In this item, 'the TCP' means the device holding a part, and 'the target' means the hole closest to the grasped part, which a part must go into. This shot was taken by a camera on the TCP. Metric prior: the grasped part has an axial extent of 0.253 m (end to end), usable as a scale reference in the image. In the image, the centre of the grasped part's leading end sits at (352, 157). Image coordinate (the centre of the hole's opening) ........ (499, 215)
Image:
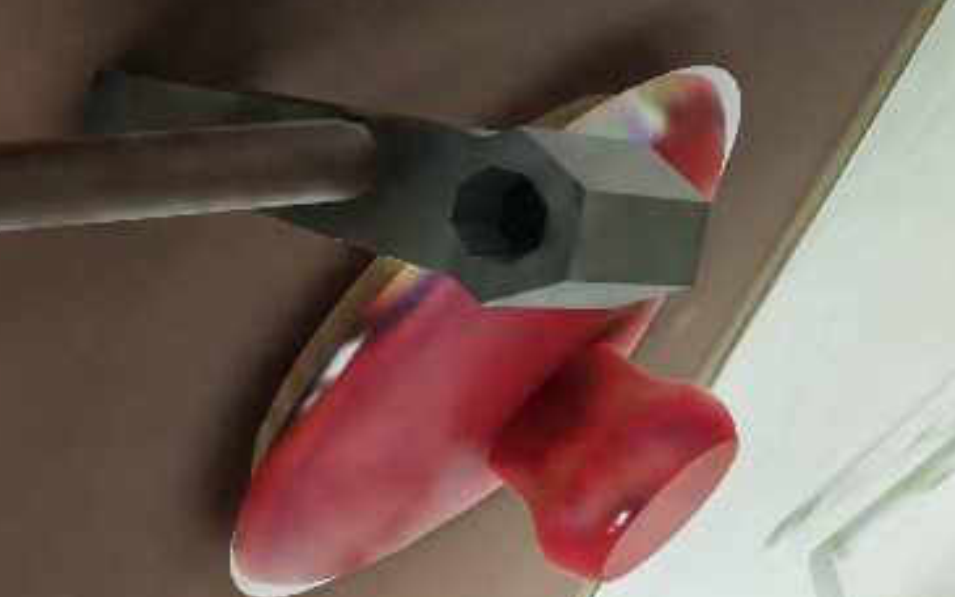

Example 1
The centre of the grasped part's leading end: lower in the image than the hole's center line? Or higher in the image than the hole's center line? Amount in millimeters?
4 mm higher

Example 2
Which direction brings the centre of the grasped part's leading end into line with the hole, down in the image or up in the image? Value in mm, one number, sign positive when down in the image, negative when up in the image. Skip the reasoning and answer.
4

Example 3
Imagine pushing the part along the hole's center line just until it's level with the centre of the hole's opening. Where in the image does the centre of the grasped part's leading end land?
(359, 158)

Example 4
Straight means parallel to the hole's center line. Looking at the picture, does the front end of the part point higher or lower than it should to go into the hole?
higher

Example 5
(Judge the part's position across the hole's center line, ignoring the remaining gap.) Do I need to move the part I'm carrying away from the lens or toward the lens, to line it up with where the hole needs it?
I need to move it toward the lens.

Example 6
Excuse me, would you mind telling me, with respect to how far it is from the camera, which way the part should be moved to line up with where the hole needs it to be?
Nearer the camera

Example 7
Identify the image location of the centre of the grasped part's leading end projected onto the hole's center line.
(493, 215)

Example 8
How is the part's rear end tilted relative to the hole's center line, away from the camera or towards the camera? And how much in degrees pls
1° towards

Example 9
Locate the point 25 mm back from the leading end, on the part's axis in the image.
(224, 169)
